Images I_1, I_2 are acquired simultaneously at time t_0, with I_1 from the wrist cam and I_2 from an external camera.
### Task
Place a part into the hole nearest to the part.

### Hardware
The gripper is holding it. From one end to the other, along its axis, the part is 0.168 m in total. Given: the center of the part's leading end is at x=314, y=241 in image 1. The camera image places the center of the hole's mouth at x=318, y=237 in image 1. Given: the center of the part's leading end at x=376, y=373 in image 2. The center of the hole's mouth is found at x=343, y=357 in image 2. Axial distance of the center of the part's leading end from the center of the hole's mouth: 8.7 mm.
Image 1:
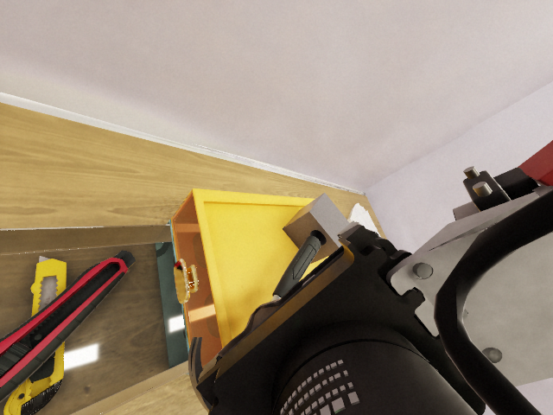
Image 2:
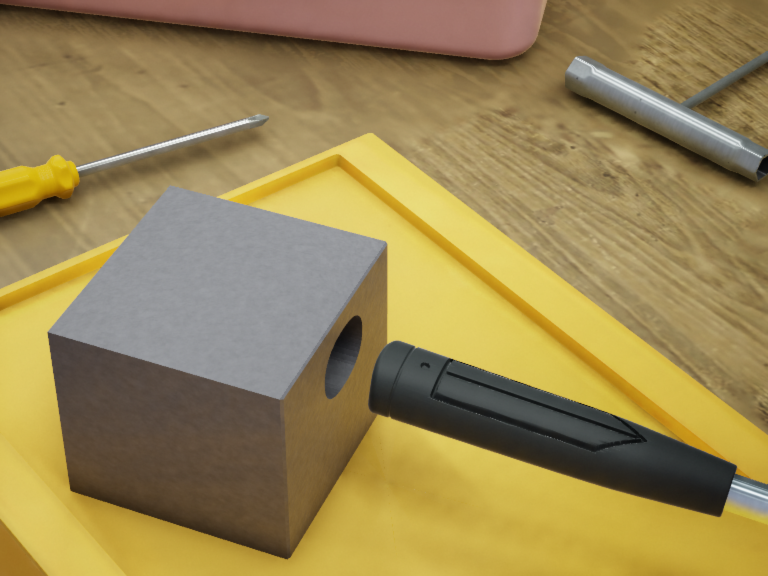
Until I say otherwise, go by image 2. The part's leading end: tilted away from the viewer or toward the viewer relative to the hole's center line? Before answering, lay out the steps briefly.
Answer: If it were straight, the part would be seen about 73° from end-on
It's seen about 79° from end-on
Its rear end leans 79 - 73 = 6° away from the viewer, so its leading end points toward the viewer
=> Toward
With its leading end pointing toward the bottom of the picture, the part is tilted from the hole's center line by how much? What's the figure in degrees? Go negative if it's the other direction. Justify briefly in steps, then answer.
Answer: Leading end at x=376, y=373
50 mm back along its center line: x=586, y=444
If it were straight, that would be at x=587, y=432
The difference has a component of 11.9 px toward the bottom of the picture
At about 4.55 px/mm, that's 11.9 / 4.55 = 2.6 mm
Its rear end leans asin(2.6 / 50) = 3° that way, so its leading end points toward the top of the picture
=> -3
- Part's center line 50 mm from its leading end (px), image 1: x=294, y=271
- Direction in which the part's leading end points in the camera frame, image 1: [0.52, -0.50, 0.70]
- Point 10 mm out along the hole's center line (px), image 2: x=384, y=368
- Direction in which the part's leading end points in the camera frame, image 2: [-0.93, -0.31, 0.21]
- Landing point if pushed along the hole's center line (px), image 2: x=341, y=363
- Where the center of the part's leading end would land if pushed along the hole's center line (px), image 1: x=317, y=237
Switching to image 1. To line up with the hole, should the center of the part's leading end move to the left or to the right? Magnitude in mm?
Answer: Right, 1.6 mm
